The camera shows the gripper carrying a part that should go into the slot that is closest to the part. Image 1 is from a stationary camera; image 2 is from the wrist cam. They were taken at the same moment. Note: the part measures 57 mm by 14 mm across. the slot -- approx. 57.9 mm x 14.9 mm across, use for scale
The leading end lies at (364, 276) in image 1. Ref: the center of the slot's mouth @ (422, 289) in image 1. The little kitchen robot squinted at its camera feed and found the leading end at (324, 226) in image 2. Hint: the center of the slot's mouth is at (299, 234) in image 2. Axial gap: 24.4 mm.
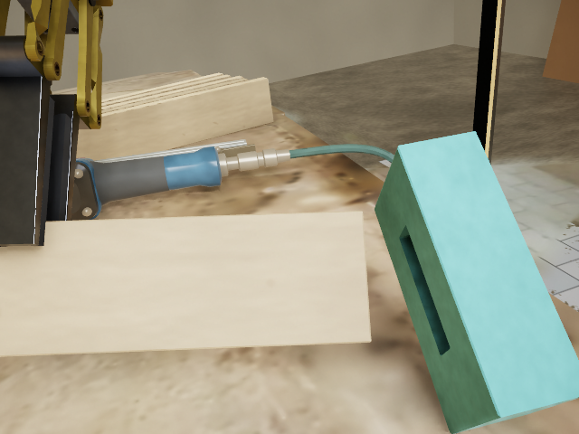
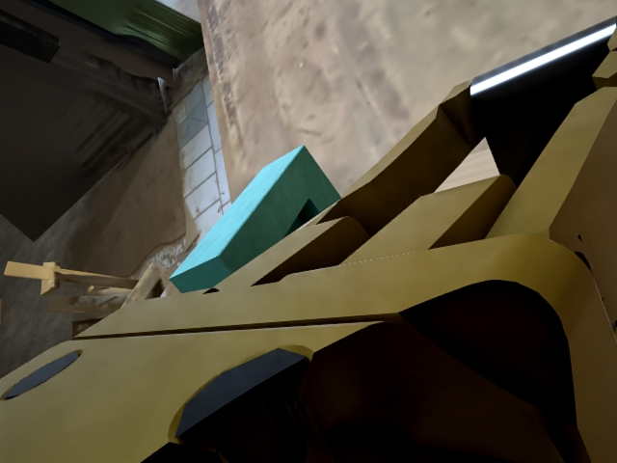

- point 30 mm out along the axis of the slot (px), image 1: (358, 303)
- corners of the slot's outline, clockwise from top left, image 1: (405, 224), (450, 348), (440, 356), (399, 237)
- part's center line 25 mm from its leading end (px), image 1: (308, 278)
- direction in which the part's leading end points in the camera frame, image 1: [1.00, -0.03, 0.02]
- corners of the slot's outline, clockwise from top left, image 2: (309, 197), (323, 216), (288, 277), (271, 256)
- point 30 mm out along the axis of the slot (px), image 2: (342, 216)
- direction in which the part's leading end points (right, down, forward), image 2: [-0.69, 0.18, 0.70]
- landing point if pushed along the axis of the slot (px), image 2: (289, 241)
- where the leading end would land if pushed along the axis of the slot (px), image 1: (416, 265)
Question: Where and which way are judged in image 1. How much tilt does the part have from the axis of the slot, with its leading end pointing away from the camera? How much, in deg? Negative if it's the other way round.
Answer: -5
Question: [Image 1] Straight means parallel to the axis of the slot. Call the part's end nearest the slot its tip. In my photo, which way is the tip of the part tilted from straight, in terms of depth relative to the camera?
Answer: Toward the camera
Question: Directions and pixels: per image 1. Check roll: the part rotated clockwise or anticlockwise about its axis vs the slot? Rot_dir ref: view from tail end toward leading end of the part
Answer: clockwise
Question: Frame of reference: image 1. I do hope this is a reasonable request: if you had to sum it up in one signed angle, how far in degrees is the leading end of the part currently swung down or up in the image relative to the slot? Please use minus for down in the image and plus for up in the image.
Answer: -10°
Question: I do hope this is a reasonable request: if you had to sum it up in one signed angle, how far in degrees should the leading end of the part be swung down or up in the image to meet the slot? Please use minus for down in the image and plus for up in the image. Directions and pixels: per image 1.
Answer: +10°
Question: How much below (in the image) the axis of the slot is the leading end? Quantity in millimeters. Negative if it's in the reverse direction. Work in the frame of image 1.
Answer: -10.9
